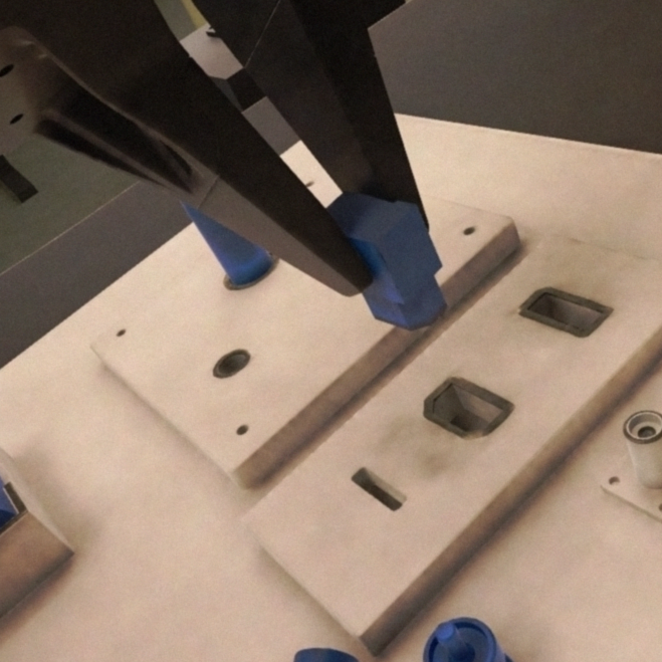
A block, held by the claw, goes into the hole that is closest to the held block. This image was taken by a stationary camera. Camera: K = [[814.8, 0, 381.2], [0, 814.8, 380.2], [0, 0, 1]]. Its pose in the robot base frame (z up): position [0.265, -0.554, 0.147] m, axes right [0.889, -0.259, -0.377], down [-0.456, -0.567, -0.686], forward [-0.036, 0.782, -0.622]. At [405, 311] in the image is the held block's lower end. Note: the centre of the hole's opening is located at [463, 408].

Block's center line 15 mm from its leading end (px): [379, 257]
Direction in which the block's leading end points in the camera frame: [0.37, 0.67, 0.64]
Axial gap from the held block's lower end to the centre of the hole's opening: 31.3 mm
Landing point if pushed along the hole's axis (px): [452, 408]

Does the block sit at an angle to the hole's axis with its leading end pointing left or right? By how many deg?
0 deg

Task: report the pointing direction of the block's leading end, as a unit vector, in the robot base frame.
[0.00, 0.03, -1.00]

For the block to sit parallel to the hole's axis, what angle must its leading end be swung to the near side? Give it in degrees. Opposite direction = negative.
+1

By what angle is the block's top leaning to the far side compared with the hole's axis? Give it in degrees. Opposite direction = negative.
-1

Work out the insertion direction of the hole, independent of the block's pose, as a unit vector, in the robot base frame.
[0.00, 0.00, -1.00]

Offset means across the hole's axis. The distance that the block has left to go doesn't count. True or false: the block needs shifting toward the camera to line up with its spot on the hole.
True

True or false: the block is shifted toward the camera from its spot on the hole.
False

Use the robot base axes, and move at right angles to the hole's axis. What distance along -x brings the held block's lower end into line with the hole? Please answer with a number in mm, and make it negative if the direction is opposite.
-2.1

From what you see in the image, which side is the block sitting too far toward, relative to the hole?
The left

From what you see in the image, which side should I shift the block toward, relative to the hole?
The right
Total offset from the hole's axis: 2.7 mm
